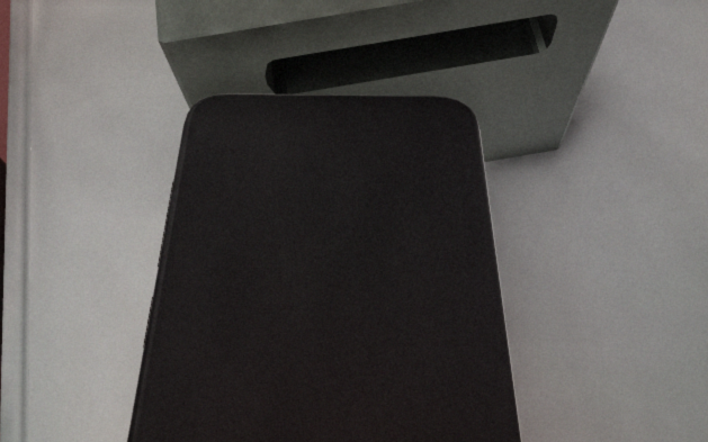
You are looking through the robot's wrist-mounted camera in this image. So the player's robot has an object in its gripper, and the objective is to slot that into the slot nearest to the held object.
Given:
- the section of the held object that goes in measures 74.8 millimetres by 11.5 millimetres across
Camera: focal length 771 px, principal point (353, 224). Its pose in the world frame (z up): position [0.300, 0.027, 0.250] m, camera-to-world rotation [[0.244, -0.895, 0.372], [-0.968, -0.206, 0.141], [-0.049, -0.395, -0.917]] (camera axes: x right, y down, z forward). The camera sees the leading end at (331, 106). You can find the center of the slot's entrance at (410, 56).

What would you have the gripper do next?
Tilt the object's tail end 7 degrees to the right and 14 degrees away from the viewer, pivoting on its leading end. Twist it 5 degrees anticlockwise, as seen from its tail end. Shift the object 23.3 mm to the right and 7.2 mm away from the viewer. Then guide it straight in.

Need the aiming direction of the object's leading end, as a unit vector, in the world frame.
[0.94, 0.25, -0.23]

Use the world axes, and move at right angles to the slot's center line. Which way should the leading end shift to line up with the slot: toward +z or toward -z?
-z

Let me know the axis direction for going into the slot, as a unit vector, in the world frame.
[0.92, 0.40, 0.00]

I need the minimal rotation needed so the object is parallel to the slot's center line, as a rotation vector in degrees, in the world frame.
[5, -12, 8]

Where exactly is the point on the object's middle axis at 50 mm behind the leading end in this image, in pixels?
(329, 266)

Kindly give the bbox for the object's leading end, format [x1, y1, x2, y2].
[204, 90, 457, 121]

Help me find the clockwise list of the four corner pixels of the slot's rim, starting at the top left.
(261, 62), (560, 12), (548, 51), (270, 97)

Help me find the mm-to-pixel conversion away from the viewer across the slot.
2.1

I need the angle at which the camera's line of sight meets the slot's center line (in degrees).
55 degrees

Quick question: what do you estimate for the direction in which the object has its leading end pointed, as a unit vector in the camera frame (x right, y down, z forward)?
[-0.01, -0.80, 0.59]

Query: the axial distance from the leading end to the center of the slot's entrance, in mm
14.8 mm

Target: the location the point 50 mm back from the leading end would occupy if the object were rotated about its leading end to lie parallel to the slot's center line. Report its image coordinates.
(363, 284)

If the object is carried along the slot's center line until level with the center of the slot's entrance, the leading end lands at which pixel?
(323, 59)

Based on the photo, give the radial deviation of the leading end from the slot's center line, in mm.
24.4 mm
